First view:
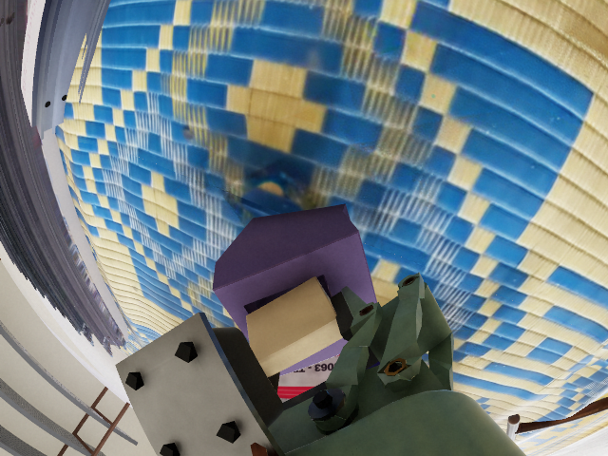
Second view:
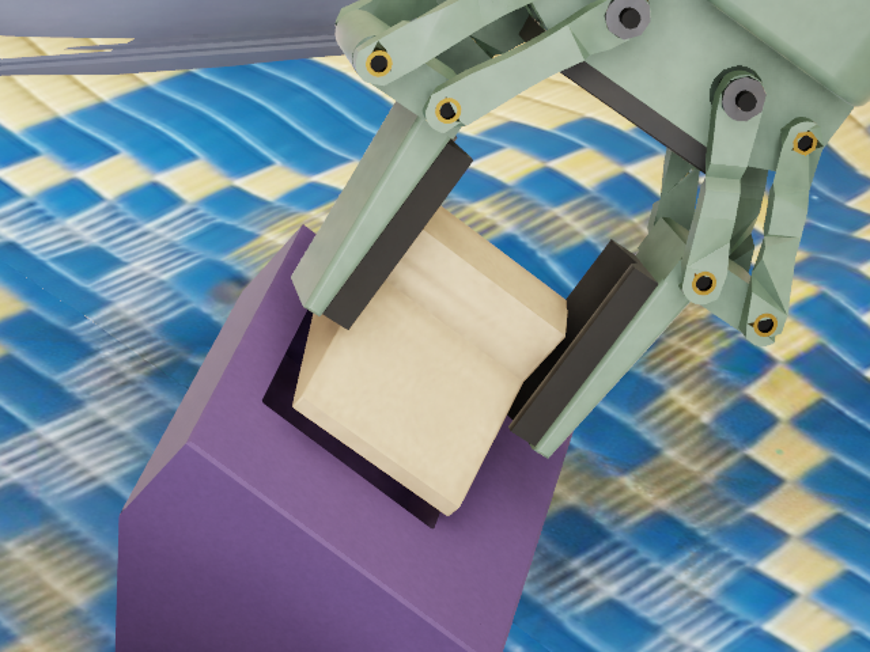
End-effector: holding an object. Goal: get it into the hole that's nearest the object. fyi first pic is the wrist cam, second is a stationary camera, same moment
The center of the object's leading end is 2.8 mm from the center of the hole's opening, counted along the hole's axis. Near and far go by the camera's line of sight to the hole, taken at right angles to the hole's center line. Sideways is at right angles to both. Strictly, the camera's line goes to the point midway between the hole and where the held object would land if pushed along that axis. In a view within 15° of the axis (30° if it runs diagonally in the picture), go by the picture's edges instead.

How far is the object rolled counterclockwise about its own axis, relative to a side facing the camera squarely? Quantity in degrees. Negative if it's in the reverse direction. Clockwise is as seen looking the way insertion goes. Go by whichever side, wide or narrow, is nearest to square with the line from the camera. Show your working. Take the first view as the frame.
Across its leading end, its midline runs from (266, 339) to (332, 302)
Square to the camera, that would run from (262, 333) to (334, 308)
So it's rolled about 14° counterclockwise
=> 14

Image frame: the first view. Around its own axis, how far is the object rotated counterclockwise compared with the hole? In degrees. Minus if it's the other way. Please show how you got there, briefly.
Across its leading end, its midline runs from (266, 339) to (332, 302)
Matched to the hole, that would run from (264, 336) to (333, 305)
So it's rolled about 8° counterclockwise
=> 8

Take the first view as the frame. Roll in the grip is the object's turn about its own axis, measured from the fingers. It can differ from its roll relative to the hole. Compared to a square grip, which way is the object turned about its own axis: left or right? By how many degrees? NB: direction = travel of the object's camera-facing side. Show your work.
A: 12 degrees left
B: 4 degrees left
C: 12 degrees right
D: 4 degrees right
Across its leading end, its midline runs from (266, 339) to (332, 302)
Square in the fingers, that would run from (268, 340) to (331, 300)
So it's rolled about 4° right
=> D

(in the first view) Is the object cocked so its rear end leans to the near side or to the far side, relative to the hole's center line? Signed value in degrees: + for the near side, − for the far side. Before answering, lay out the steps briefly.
Leading end at (299, 321)
30 mm back along its center line: (311, 355)
If it were straight, that would be at (309, 357)
The difference has a component of 1.8 px to the near side
At about 1.08 px/mm, that's 1.8 / 1.08 = 1.7 mm
Its rear end leans asin(1.7 / 30) = 3° that way, so its leading end points to the far side
=> 3
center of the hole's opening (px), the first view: (297, 318)
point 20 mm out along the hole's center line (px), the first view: (303, 341)
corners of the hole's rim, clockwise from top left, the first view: (243, 305), (323, 274), (344, 328), (276, 354)
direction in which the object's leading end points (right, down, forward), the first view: [-0.24, -0.36, 0.90]
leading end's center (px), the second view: (382, 399)
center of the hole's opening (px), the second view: (374, 404)
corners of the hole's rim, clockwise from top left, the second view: (319, 286), (479, 407), (433, 530), (261, 401)
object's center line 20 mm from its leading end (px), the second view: (435, 351)
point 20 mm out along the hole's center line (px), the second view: (422, 356)
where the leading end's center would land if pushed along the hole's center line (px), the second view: (376, 406)
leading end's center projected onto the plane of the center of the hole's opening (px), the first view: (298, 318)

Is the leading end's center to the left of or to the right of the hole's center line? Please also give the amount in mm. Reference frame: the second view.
0.4 mm right
